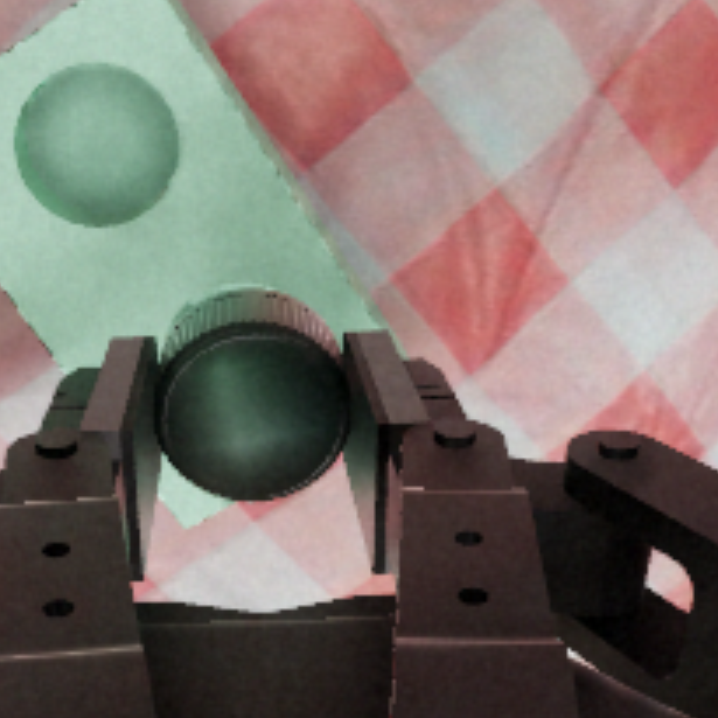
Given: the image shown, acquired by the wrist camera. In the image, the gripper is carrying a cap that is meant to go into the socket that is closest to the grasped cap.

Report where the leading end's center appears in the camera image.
(251, 375)
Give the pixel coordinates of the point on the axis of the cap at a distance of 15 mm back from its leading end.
(252, 413)
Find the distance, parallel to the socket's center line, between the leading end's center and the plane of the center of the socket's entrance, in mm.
29.8 mm
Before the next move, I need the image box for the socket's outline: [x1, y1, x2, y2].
[162, 282, 322, 429]
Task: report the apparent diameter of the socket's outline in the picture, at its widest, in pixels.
160 px
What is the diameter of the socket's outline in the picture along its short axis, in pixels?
146 px
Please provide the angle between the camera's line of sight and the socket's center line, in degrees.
22.5°
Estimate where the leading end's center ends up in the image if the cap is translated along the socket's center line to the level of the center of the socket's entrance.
(250, 312)
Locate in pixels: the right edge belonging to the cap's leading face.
(343, 373)
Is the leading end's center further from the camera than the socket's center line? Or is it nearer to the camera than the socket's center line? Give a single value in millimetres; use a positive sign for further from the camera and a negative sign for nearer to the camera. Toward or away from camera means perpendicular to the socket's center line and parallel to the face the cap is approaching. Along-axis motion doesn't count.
-9.4
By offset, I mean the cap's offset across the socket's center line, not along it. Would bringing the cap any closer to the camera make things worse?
Yes
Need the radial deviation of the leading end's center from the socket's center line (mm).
9.5 mm
